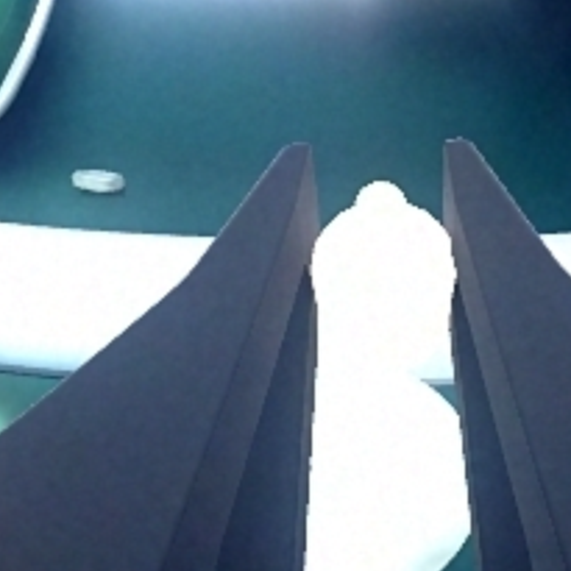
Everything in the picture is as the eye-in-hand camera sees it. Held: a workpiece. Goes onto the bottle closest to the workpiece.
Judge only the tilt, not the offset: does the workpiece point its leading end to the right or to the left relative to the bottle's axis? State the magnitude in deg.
6 degrees right

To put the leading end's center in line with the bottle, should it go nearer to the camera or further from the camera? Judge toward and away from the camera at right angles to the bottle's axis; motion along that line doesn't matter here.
nearer

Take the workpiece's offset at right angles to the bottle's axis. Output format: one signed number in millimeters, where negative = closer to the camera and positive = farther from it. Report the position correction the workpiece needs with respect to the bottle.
-9

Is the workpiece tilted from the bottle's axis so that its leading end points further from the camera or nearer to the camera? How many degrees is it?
13 degrees further

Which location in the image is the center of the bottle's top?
(360, 419)

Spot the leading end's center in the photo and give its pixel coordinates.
(385, 311)

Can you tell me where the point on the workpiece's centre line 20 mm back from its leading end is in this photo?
(378, 256)

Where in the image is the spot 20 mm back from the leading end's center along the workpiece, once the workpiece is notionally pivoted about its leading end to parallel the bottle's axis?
(405, 226)

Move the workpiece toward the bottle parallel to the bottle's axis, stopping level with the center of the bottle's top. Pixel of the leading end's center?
(371, 369)
